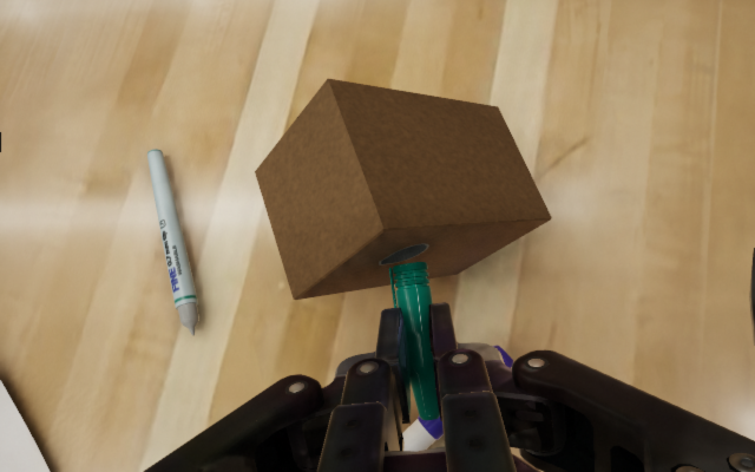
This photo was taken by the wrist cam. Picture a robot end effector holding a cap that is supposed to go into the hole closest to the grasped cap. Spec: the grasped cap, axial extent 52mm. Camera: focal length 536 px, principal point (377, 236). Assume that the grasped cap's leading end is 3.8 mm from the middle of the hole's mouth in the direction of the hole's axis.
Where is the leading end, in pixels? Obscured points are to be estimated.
(407, 264)
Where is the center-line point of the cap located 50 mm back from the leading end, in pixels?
(429, 412)
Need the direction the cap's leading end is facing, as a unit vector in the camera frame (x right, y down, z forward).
[-0.14, -0.98, 0.14]
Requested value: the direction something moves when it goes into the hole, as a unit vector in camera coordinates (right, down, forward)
[-0.33, -0.90, 0.30]
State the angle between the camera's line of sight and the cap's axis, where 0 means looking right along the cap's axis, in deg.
85 degrees
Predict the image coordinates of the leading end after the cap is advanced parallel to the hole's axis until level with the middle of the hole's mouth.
(403, 254)
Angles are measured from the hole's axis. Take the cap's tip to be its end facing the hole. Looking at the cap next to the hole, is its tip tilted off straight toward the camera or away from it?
Its tip is tilted off toward the camera.
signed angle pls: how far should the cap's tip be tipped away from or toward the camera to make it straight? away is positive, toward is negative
+9°
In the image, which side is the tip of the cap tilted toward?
Right
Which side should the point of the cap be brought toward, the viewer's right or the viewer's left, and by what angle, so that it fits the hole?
The viewer's left, 12°
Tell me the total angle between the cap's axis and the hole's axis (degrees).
15 degrees
